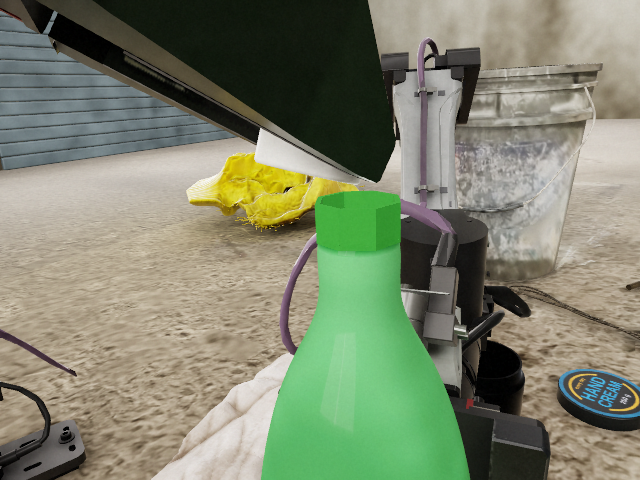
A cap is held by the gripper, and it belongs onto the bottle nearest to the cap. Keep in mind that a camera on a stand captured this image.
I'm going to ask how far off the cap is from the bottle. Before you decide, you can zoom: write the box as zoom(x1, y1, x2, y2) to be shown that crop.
zoom(130, 0, 450, 320)
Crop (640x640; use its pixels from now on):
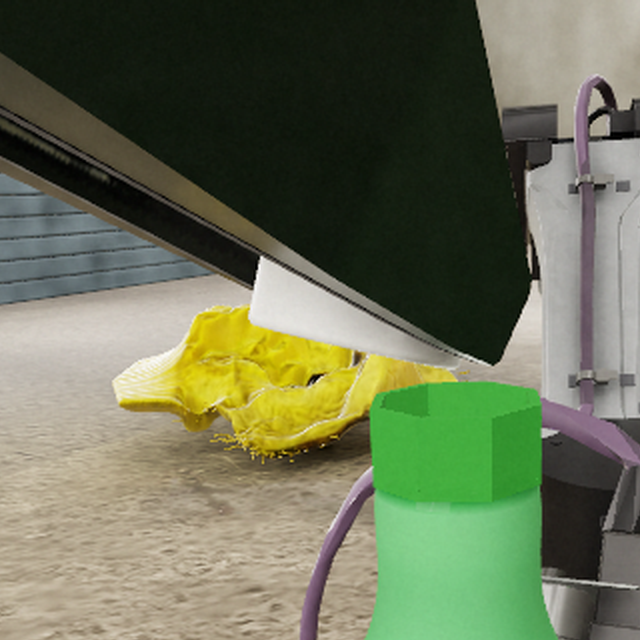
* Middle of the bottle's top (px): (455, 398)
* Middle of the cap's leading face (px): (353, 346)
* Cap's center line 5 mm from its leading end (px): (361, 311)
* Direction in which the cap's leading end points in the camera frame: [-0.22, 0.96, 0.16]
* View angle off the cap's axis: 88.5 degrees
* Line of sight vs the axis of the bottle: 77.5 degrees
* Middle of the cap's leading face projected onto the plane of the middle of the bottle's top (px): (356, 398)

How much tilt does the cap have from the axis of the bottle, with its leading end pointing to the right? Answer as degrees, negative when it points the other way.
-15.2

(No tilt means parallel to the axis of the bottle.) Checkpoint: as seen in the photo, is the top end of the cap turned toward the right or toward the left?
right

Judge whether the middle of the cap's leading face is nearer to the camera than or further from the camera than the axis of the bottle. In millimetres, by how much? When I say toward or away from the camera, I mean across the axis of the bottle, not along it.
Further, 2.7 mm

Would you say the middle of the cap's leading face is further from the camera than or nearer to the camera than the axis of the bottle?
Further

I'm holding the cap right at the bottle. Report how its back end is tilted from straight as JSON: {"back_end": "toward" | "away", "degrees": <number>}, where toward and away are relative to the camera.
{"back_end": "away", "degrees": 8.3}

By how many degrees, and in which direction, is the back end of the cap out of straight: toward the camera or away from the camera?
8.3°, away from the camera

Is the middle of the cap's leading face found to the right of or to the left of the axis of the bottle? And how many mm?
Left, 13.8 mm

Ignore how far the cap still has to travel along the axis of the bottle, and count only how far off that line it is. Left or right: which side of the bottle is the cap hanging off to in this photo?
left
